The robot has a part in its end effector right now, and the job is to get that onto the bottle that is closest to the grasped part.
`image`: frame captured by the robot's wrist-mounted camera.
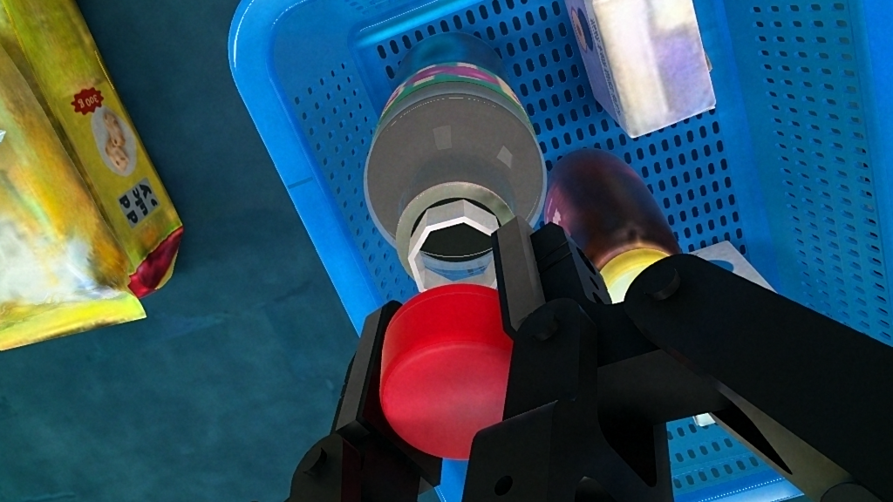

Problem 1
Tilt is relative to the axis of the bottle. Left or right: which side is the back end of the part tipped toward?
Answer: Left
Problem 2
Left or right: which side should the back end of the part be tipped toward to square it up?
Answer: Right
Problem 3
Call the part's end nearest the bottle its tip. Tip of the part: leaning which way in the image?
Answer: Right
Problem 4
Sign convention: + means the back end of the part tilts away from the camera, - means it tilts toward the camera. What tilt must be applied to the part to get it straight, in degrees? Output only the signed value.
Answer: -6
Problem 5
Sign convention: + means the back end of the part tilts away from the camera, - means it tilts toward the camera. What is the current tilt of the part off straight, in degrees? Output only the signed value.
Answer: +6
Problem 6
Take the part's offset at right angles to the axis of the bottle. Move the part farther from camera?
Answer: Yes
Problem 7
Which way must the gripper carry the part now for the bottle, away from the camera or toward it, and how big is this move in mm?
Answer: Away from the camera, 1.5 mm.
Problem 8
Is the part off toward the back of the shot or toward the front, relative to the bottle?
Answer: Toward the front
